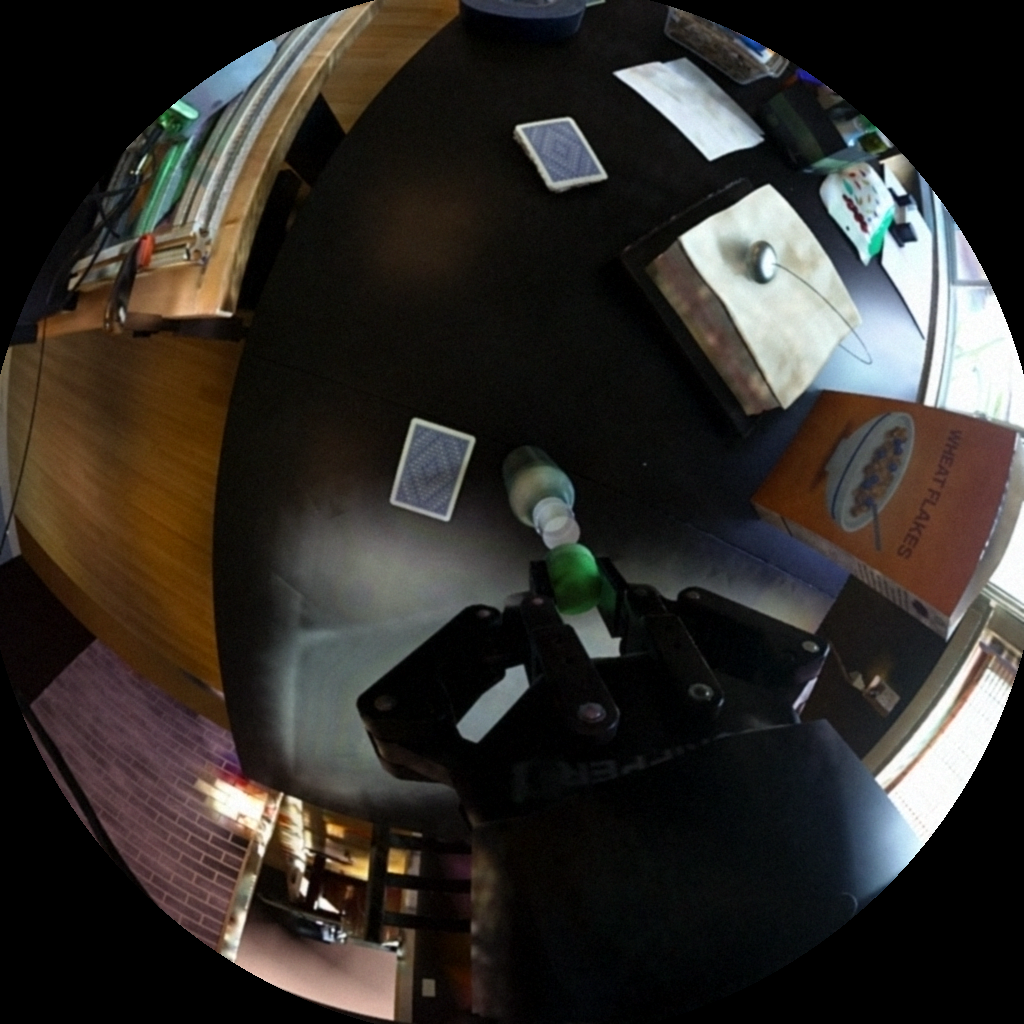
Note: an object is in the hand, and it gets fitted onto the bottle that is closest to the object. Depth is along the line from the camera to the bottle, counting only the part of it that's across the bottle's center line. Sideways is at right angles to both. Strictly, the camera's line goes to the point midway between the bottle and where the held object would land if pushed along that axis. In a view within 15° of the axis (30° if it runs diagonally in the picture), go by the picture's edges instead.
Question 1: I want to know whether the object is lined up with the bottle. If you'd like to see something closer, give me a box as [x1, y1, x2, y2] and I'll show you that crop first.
[490, 500, 620, 630]
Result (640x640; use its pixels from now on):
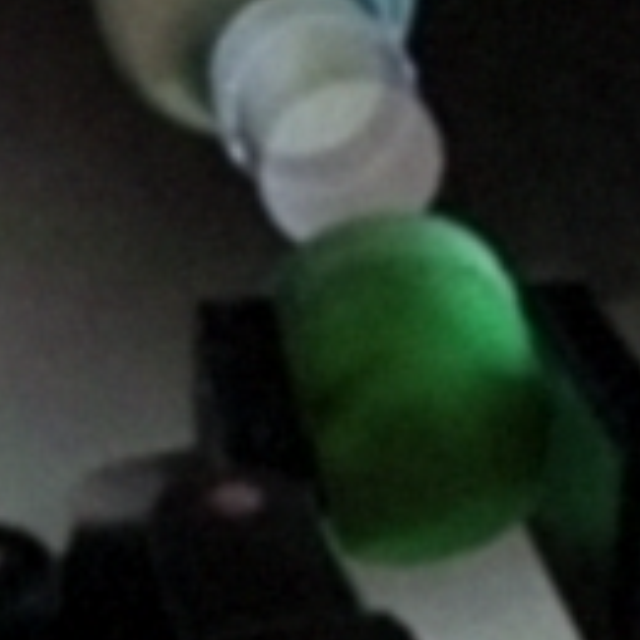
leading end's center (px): [380, 318]
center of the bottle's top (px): [351, 168]
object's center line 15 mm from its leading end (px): [408, 415]
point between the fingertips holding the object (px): [388, 384]
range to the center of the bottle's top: 20.1 cm
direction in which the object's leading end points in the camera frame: [-0.05, -0.46, 0.89]
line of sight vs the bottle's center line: 26 degrees
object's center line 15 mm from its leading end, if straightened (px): [415, 396]
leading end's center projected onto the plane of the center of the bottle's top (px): [322, 193]
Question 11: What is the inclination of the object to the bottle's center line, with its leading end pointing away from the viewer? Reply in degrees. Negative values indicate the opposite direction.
-7
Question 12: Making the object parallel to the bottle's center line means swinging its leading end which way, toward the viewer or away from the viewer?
away
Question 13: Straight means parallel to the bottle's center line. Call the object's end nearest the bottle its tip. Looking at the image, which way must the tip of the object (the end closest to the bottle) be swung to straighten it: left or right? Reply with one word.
left
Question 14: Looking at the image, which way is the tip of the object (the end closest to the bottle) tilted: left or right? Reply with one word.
right
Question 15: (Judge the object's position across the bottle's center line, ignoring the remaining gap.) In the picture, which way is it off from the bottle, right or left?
left
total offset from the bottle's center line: 4.3 mm
